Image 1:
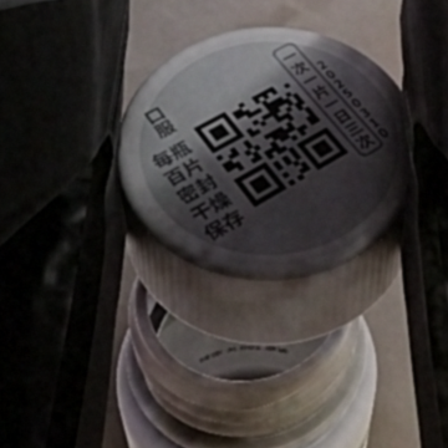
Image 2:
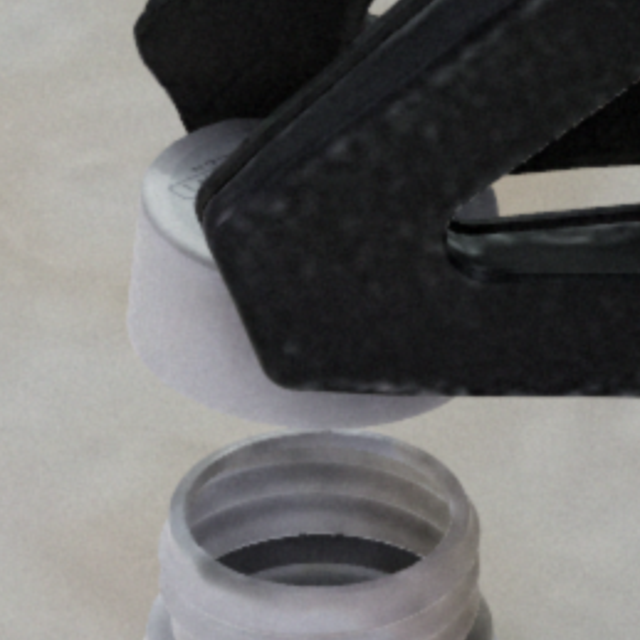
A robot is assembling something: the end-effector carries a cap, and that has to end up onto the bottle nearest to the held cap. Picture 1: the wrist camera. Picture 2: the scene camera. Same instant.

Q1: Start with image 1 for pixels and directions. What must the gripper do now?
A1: Tilt the cap's tail end 4° to the far side, pivoting on its leading end. Move the cap 2.5 mm left. Then guide it straight on.
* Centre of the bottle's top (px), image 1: (245,290)
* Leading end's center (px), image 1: (270,210)
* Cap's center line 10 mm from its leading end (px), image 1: (270,148)
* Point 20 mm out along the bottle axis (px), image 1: (240,169)
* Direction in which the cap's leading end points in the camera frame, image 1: [-0.07, 0.62, 0.78]
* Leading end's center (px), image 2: (309,332)
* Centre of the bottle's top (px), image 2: (319,506)
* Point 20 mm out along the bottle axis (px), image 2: (318,273)
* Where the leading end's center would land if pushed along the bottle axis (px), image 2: (311,487)
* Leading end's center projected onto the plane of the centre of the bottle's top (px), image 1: (270,288)
